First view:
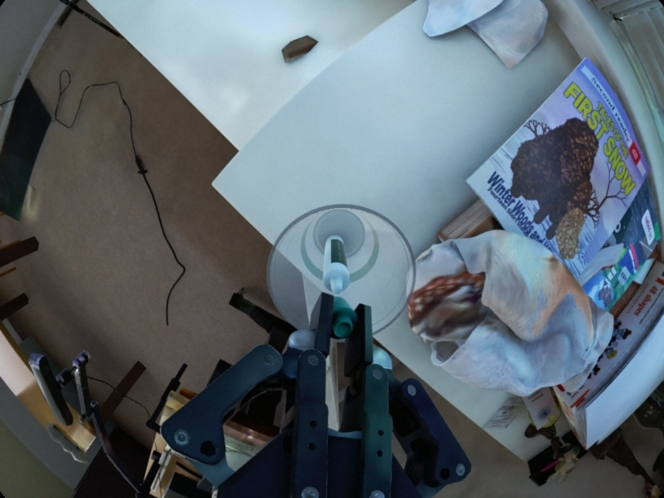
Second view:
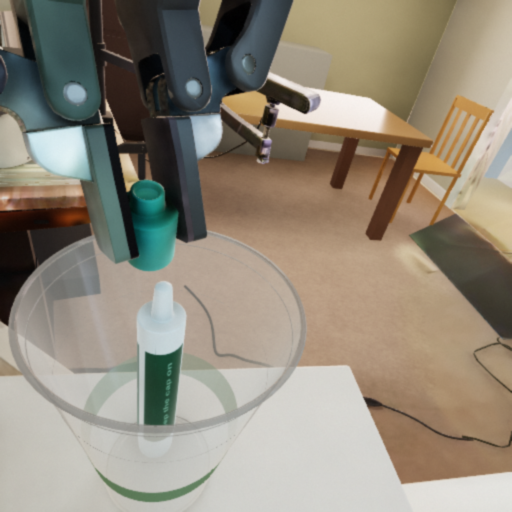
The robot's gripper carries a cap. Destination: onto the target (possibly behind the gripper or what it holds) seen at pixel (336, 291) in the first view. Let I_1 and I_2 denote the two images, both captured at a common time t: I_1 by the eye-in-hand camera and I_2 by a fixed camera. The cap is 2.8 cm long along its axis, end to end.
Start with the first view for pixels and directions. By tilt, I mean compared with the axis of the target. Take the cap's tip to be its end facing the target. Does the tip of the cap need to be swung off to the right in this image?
Yes.
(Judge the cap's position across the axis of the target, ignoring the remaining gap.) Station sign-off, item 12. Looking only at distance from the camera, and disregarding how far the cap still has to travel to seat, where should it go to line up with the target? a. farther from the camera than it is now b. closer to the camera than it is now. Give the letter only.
b
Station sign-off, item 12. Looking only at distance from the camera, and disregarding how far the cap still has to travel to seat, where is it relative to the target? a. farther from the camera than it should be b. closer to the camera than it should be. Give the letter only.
a
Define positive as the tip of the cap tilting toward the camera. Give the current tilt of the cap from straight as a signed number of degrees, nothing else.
-8
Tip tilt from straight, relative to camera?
8° away from the camera.
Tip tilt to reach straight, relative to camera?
8° toward the camera.
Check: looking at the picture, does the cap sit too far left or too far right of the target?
Too far left
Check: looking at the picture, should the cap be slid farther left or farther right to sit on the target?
Farther right
